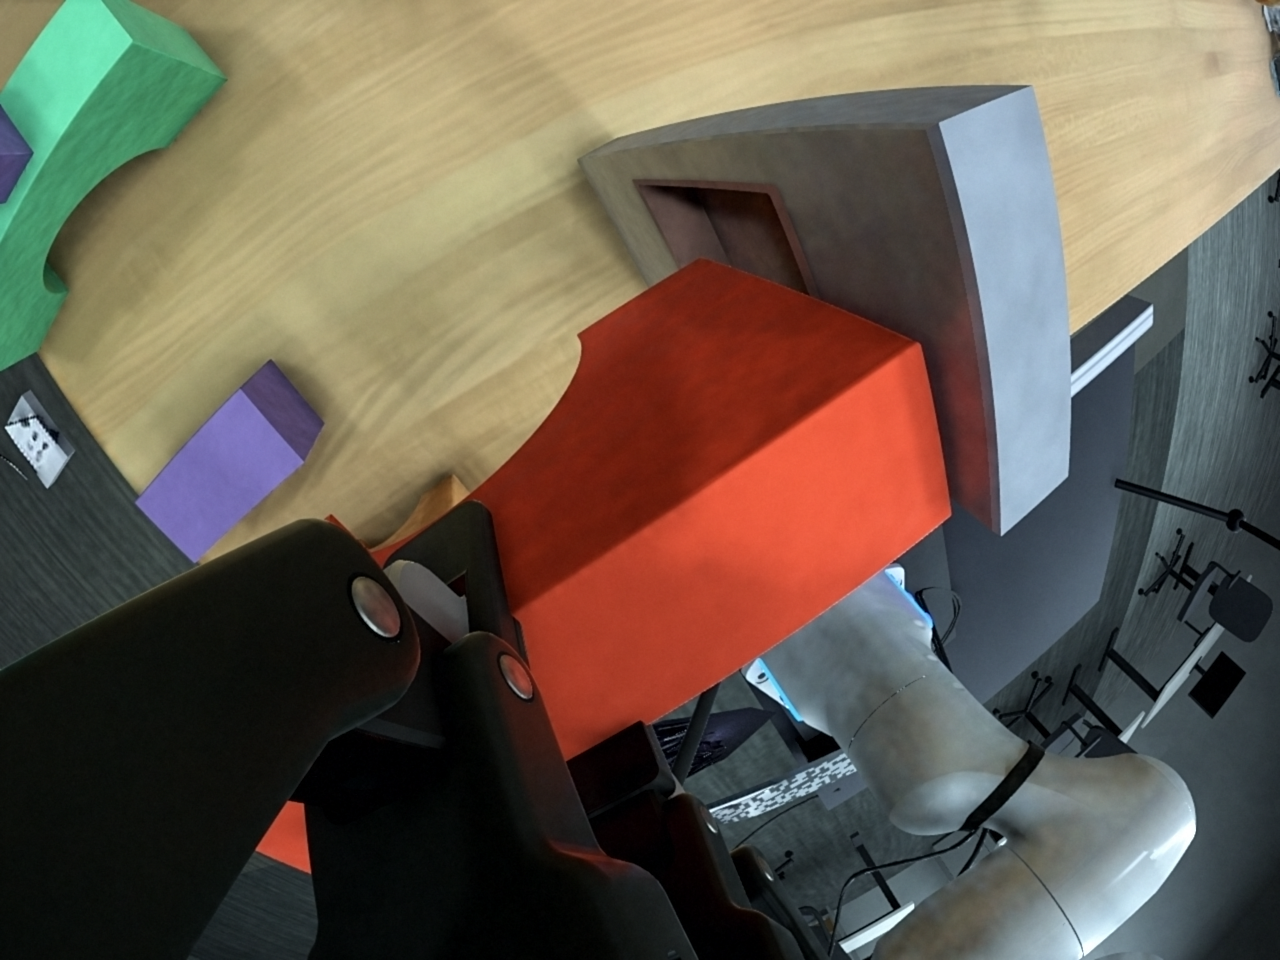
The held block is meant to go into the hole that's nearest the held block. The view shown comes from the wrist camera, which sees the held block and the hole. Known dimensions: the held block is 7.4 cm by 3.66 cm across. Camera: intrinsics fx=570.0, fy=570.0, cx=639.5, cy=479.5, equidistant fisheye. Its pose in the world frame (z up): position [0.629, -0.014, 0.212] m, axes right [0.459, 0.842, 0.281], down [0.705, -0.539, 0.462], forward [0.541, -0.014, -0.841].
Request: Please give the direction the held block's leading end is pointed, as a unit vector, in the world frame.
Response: [-0.01, 1.00, -0.01]

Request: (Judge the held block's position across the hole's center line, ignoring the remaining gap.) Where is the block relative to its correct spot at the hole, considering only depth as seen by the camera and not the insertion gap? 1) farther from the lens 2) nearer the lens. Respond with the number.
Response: 2

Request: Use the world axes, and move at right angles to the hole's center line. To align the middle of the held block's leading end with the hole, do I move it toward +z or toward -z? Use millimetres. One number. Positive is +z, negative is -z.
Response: -32.3

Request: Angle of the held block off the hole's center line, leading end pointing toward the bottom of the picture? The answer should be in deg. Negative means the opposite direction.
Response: -1

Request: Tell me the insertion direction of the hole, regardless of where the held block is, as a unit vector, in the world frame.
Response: [0.00, 1.00, 0.00]

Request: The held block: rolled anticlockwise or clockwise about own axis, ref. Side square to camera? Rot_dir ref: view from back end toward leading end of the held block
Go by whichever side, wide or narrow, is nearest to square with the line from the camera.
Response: clockwise
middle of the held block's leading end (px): (812,361)
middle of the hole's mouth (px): (720,256)
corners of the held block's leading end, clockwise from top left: (701,255), (919,340), (951,516), (757,372)
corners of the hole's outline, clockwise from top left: (637,184), (768,193), (835,369), (693,291)
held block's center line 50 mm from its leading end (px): (602,500)
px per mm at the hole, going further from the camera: 1.4
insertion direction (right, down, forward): [0.84, -0.54, -0.01]
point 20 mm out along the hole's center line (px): (648,297)
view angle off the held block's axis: 70°
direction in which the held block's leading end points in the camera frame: [0.83, -0.55, -0.01]
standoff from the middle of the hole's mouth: 2.2 mm
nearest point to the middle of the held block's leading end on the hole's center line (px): (712,260)
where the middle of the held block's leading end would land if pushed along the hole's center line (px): (820,356)
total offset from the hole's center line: 37.1 mm
